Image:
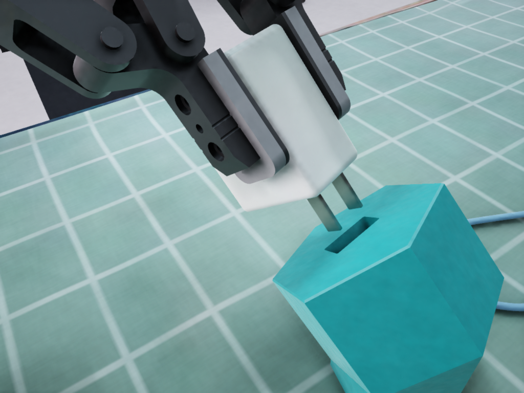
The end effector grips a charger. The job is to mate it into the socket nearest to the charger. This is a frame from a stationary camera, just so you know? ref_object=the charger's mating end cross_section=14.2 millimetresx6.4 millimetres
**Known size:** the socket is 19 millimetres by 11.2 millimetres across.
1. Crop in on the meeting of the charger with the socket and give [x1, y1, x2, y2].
[240, 90, 430, 280]
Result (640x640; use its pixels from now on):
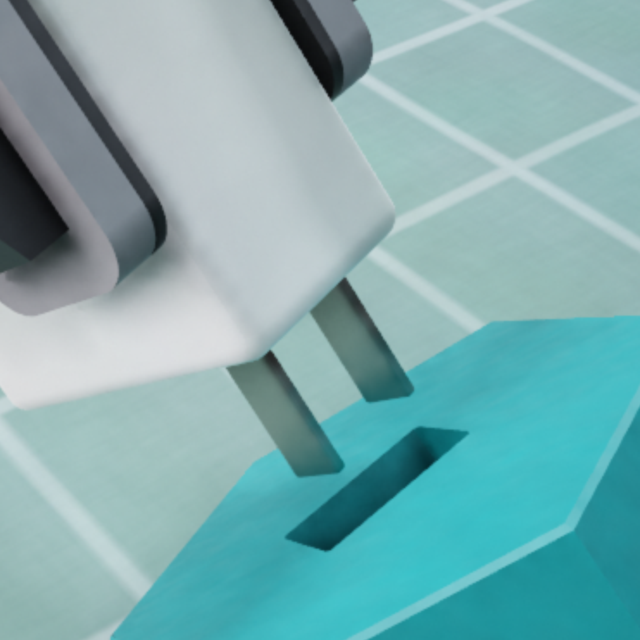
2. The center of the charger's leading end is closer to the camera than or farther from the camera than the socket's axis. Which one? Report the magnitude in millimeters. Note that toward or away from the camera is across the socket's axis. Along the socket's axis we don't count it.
1.1 mm farther
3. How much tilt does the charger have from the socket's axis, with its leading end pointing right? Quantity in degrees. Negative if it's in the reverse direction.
-2
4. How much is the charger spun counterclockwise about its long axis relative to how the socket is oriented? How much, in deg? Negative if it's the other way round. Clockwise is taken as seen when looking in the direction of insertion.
+19
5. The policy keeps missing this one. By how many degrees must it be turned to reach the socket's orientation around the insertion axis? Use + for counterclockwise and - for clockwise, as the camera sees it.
-19°
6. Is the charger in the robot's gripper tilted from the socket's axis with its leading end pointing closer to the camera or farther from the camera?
farther
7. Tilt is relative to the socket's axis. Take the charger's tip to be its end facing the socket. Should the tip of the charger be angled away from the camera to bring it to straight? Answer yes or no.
no
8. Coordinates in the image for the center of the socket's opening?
x=374, y=486
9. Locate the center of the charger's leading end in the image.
x=357, y=434
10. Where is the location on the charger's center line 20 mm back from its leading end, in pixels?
x=253, y=271
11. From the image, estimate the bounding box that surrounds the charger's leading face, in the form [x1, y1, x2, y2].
[296, 389, 418, 480]
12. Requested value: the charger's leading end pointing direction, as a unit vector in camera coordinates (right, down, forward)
[0.55, 0.81, 0.21]
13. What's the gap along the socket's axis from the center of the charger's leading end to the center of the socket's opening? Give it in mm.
5.1 mm
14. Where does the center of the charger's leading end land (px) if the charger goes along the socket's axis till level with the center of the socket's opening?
x=385, y=474
